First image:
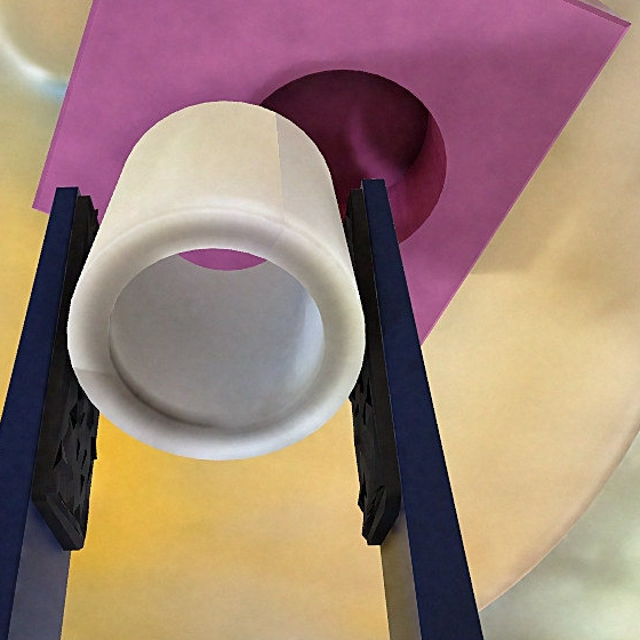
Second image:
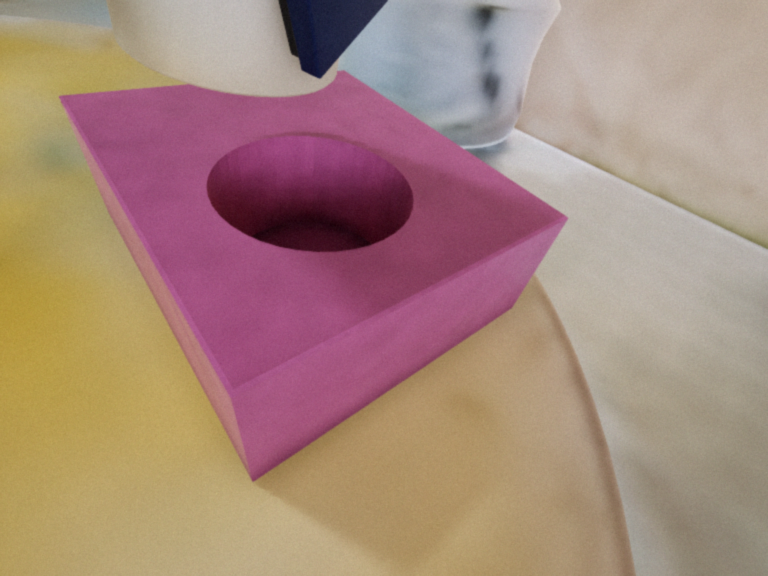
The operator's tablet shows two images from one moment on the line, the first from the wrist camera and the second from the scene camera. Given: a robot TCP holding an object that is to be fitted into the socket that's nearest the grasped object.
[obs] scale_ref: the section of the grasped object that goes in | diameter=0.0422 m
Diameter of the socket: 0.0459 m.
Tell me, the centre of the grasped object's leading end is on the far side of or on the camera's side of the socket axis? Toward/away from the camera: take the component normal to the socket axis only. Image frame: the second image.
far side
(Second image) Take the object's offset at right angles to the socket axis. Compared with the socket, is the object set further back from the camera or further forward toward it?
Further back
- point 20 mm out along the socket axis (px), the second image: [319, 93]
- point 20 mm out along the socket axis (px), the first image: [341, 214]
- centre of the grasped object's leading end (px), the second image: [235, 52]
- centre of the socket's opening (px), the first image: [338, 171]
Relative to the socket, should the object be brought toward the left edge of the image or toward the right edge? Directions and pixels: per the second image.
It should be brought toward the right edge.
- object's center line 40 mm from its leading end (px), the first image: [218, 315]
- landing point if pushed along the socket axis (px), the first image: [234, 160]
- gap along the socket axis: 20.4 mm
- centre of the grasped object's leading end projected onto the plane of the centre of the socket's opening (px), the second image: [245, 145]
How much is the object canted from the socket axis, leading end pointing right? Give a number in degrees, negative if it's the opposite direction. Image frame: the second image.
-4
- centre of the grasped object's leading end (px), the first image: [226, 202]
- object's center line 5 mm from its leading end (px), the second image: [234, 25]
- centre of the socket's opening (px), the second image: [315, 184]
